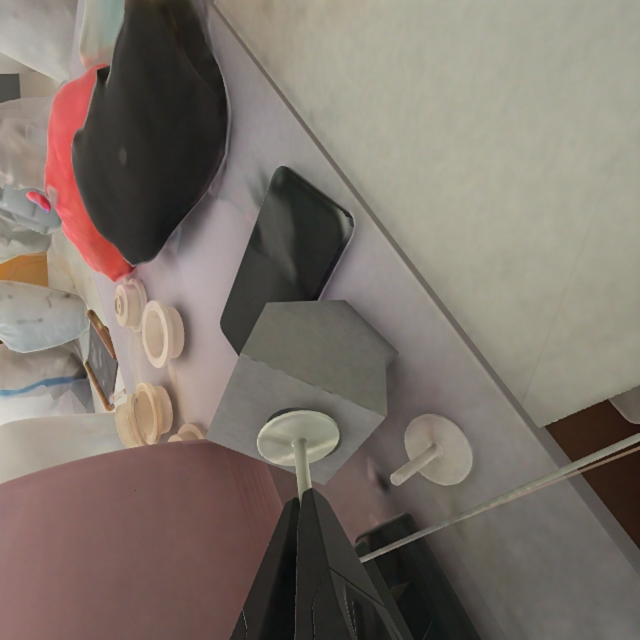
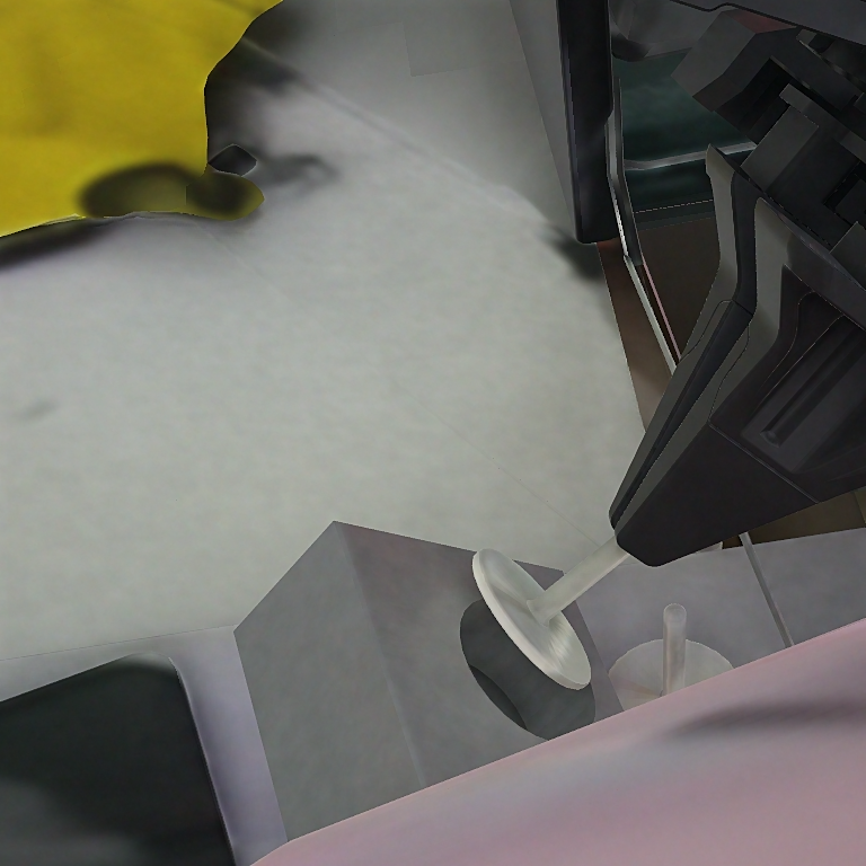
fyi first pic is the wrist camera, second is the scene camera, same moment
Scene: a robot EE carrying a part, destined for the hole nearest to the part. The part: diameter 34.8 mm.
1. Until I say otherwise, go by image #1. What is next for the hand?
Tilt the part's tail end 16° left, pivoting on its leading end. Move the part 1.9 mm right and 7.0 mm away from the camera. Then slide it straight in.
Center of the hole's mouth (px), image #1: (303, 434)
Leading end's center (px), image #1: (298, 437)
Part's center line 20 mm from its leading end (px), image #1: (304, 481)
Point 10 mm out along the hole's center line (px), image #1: (299, 453)
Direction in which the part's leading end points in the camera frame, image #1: [-0.15, -0.56, 0.81]
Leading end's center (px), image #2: (527, 620)
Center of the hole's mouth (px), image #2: (528, 668)
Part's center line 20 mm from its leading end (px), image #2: (602, 561)
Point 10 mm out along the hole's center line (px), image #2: (559, 640)
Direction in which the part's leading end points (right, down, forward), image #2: [-0.73, 0.63, 0.25]
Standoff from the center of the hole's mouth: 7.3 mm
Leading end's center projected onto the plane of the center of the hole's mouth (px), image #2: (506, 641)
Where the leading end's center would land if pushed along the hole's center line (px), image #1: (301, 423)
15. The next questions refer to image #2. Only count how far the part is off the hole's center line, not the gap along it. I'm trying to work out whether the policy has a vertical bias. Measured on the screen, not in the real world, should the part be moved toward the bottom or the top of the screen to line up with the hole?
Bottom
